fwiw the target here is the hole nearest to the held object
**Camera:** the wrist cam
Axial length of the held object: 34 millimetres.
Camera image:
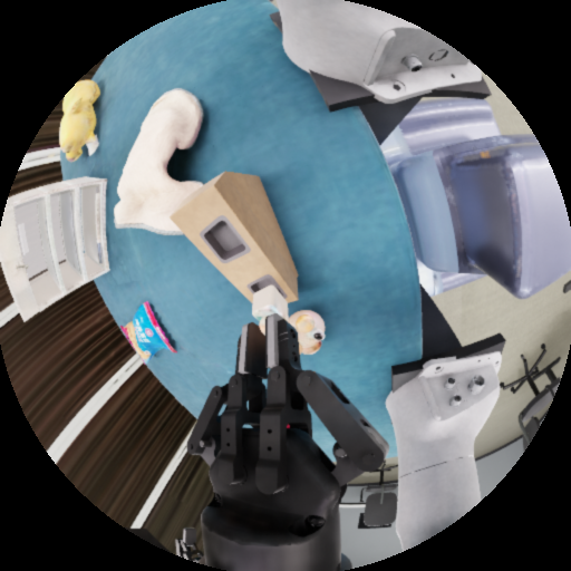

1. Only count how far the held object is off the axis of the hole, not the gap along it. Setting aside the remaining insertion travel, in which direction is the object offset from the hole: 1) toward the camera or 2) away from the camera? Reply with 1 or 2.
1
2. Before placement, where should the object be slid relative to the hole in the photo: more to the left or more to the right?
It should be slid more to the left.
